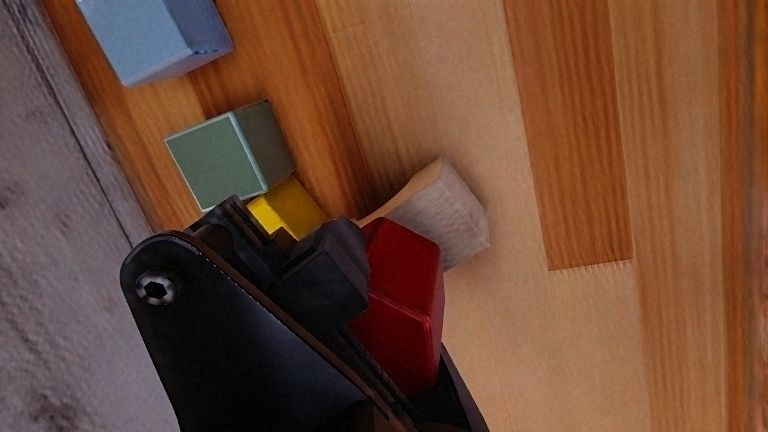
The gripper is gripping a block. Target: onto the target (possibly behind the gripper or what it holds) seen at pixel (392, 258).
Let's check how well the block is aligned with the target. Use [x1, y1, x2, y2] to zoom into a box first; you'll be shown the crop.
[220, 40, 580, 400]
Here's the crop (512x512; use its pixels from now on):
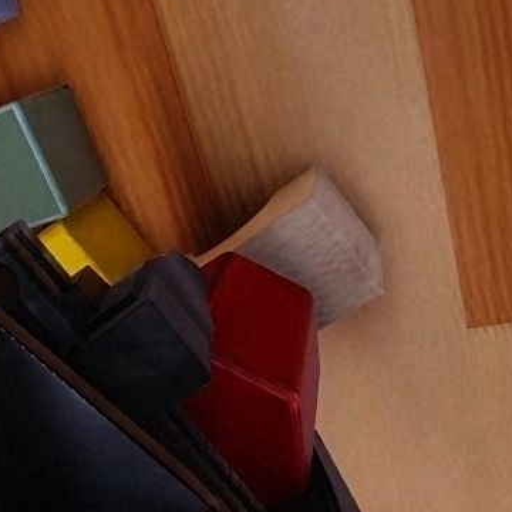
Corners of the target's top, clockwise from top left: [118, 325], [311, 195], [385, 294], [189, 406]
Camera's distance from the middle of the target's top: 15.6 cm
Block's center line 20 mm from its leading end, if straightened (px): [220, 381]
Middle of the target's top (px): [244, 310]
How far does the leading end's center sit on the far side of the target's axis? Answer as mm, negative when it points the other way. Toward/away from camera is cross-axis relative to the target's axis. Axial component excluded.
2
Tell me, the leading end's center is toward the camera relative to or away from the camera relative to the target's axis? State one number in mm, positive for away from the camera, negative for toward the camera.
2
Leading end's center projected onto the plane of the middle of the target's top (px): [242, 316]
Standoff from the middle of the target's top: 8 mm
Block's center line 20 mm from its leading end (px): [220, 380]
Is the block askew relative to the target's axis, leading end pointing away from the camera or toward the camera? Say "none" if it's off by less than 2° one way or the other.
none
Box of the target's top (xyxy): [118, 195, 385, 406]
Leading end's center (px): [237, 332]
